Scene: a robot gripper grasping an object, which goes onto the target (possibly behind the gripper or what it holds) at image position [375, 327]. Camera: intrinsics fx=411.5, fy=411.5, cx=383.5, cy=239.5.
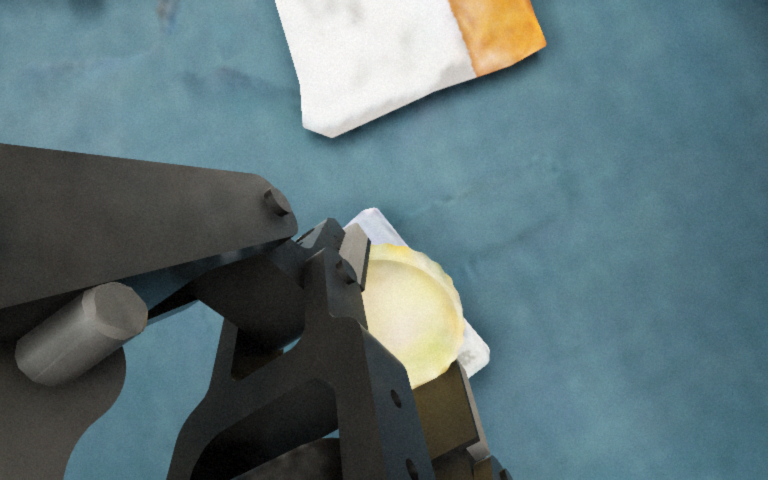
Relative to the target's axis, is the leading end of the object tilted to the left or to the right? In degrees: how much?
left, 0.2°

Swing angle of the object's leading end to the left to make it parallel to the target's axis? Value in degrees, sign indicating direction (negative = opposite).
-0.2

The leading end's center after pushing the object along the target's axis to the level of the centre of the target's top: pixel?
(389, 305)

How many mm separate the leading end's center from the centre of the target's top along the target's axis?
Unclear from nearly end-on: probably 15 to 32 mm. A side view would help.

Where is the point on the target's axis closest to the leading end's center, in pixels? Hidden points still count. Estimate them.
(368, 336)

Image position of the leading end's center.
(385, 311)

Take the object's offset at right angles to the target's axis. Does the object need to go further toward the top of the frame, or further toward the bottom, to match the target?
Further toward the bottom

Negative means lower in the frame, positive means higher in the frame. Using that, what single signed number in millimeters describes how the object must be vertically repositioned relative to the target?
-8 mm

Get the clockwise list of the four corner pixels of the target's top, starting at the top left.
(264, 291), (365, 208), (492, 364), (385, 449)

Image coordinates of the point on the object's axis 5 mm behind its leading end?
(384, 320)

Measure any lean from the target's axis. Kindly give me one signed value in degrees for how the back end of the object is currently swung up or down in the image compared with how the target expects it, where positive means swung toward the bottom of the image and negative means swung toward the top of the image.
+24.1°

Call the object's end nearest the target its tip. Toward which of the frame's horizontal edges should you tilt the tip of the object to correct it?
Toward the bottom edge

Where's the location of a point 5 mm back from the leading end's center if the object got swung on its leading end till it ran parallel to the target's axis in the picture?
(383, 313)

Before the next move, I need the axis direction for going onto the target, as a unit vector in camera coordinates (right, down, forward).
[0.09, 0.05, 0.99]

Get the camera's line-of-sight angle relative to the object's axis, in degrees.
31.3°

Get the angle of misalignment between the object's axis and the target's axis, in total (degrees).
24.1°
